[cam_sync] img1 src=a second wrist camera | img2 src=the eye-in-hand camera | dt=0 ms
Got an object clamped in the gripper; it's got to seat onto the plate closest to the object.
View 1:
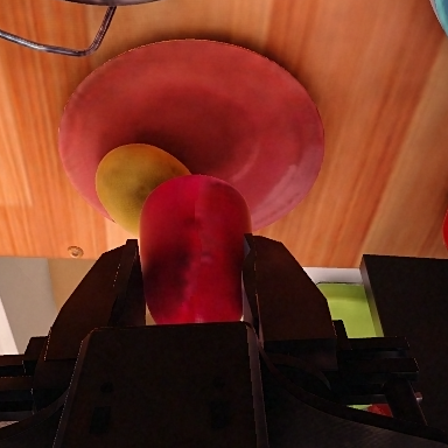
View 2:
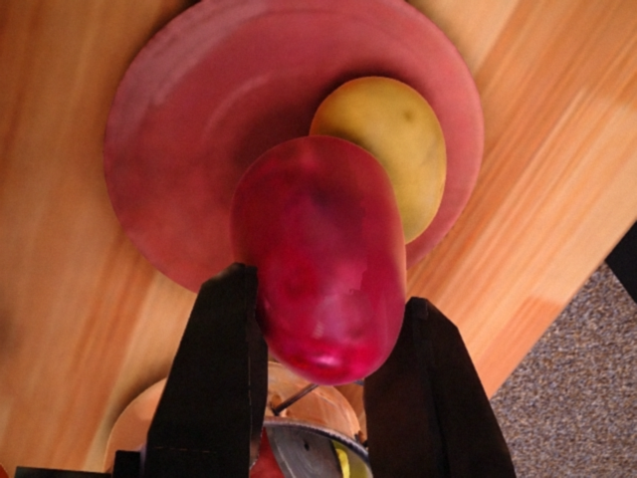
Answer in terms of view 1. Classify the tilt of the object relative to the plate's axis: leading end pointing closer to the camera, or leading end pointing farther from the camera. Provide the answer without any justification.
Farther
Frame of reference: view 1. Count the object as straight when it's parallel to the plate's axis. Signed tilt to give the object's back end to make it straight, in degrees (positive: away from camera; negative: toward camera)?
+2°
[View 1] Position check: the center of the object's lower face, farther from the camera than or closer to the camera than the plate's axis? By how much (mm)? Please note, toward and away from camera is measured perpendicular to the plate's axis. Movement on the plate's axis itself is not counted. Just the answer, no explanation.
4.1 mm farther
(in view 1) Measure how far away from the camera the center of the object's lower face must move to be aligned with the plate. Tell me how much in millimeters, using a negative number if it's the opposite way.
-4.1
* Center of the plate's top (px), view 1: (192, 152)
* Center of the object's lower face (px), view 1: (198, 217)
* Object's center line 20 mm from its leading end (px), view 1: (198, 265)
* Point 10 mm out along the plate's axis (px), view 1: (191, 171)
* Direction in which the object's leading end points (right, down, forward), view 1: [-0.03, -0.63, 0.77]
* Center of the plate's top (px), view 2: (298, 165)
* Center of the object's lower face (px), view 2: (308, 212)
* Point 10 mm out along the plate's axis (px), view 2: (303, 186)
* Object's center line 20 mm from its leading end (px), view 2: (318, 270)
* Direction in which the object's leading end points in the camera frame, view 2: [-0.11, -0.62, 0.78]
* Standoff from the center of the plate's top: 28.1 mm
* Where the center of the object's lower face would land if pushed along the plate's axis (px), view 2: (294, 149)
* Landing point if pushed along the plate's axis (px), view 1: (199, 160)
